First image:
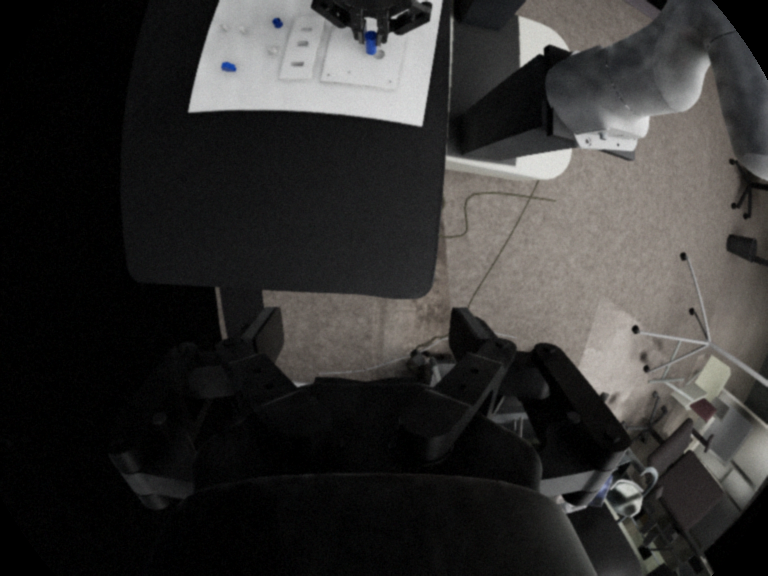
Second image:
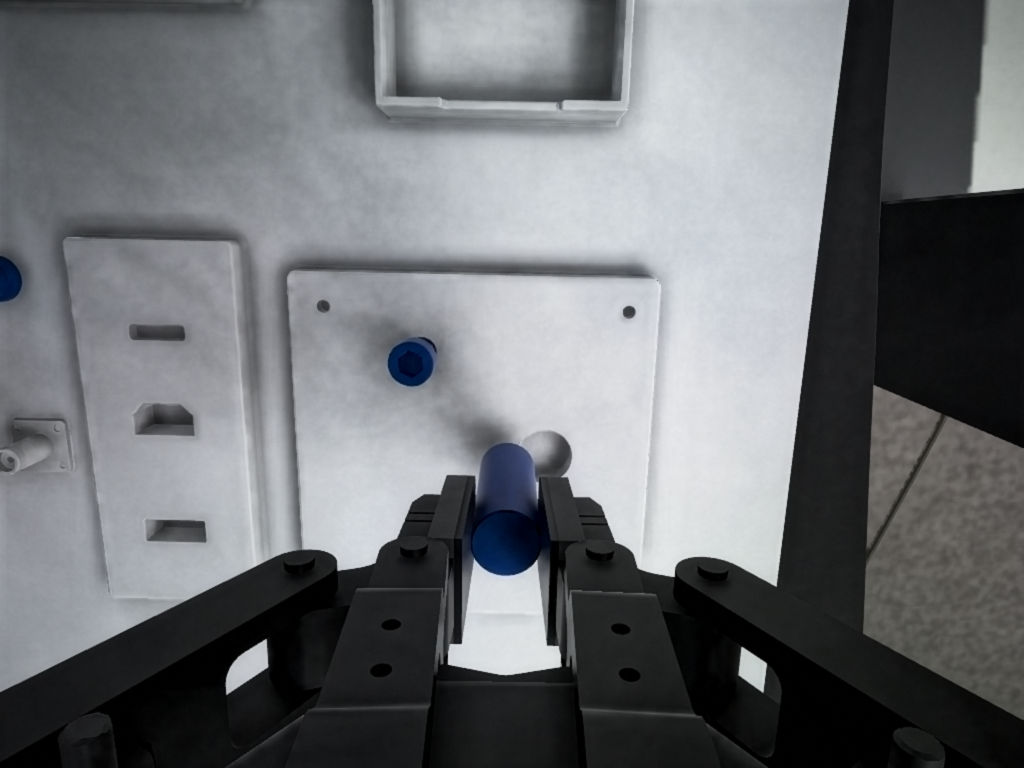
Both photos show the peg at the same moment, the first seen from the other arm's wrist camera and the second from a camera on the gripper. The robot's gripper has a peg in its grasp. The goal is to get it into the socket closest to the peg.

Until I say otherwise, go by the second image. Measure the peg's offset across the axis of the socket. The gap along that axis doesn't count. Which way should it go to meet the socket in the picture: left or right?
Right
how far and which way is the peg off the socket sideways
11 mm left
